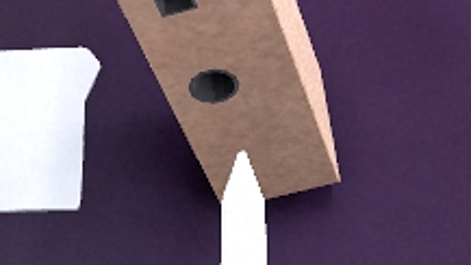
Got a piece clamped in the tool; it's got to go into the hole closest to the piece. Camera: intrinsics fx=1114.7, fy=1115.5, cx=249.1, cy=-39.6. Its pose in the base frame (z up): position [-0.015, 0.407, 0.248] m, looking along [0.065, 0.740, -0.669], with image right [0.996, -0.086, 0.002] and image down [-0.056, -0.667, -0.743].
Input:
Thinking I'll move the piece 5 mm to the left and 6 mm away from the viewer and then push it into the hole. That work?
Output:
No. Tilt the piece's tail end 3° to the right and 12° away from the viewer, pivoting on its leading end. Then make that move, and guide it straight in.
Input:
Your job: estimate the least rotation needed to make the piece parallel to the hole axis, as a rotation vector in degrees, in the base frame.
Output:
[12, 0, 4]
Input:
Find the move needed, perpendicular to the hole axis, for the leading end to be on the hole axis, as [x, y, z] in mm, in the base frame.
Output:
[-4.5, 0.0, -6.4]
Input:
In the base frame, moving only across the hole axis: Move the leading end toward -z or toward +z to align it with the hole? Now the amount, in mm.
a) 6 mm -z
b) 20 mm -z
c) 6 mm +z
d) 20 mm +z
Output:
a
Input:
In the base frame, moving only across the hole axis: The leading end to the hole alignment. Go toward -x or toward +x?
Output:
-x
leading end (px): [241, 153]
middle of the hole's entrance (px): [213, 86]
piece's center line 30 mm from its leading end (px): [243, 255]
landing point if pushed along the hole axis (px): [233, 66]
